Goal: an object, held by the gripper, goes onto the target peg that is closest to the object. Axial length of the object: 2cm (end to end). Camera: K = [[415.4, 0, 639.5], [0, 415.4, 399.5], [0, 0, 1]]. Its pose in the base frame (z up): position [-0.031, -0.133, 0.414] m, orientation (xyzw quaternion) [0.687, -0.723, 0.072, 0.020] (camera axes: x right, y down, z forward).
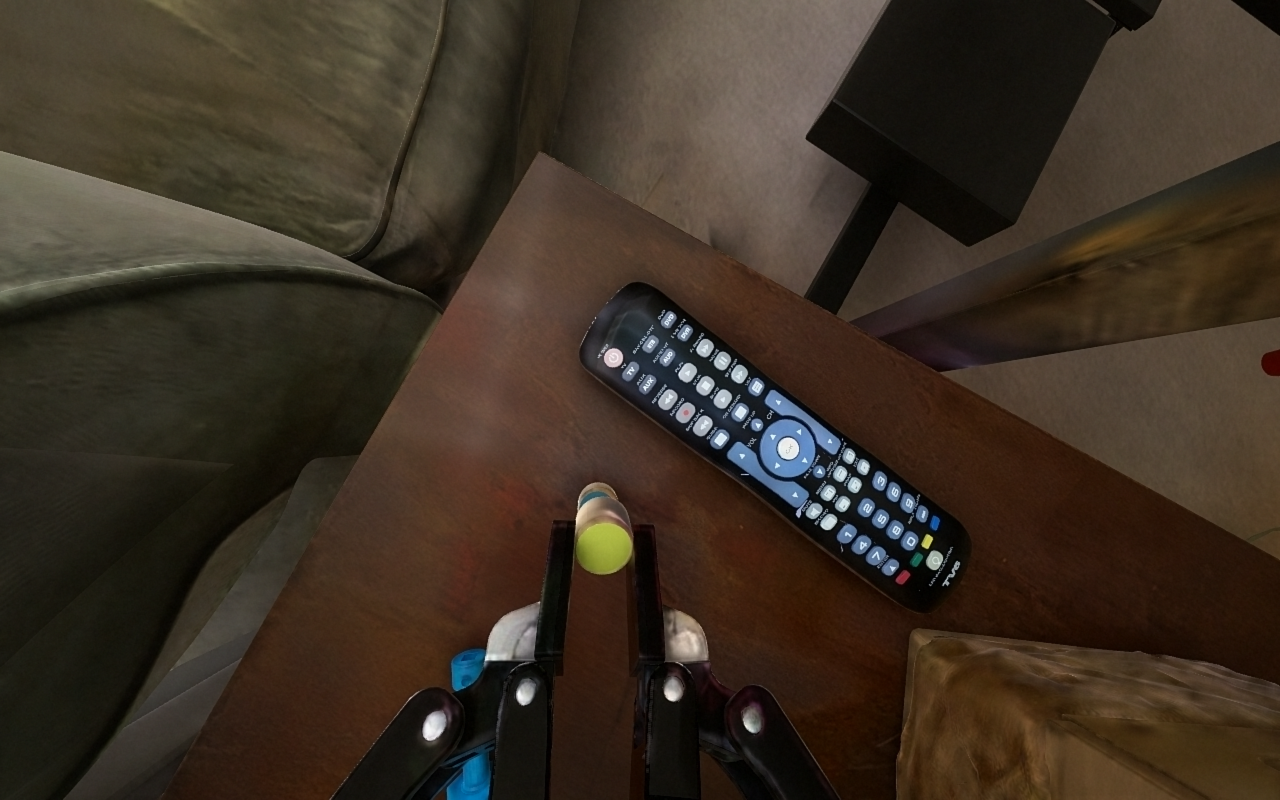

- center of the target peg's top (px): [599, 508]
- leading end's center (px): [602, 521]
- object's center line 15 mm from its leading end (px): [603, 540]
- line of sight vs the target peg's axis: 10 degrees
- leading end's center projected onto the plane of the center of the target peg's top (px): [599, 504]
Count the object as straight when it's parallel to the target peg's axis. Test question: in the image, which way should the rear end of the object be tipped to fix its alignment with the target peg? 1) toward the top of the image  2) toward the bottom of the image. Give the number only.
1
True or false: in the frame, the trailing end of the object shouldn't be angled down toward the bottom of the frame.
True
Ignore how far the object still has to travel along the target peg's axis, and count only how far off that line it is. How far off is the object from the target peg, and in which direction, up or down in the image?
1.8 mm up
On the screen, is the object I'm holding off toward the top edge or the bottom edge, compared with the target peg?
top
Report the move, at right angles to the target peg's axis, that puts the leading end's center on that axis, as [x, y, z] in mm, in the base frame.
[-1.8, 0.2, 0.0]
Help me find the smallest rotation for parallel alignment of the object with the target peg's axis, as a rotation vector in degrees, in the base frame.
[1, 11, 0]
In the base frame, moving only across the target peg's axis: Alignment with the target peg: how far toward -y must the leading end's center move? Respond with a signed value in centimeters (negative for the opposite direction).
-0.02
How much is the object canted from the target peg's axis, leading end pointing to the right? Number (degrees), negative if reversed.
1
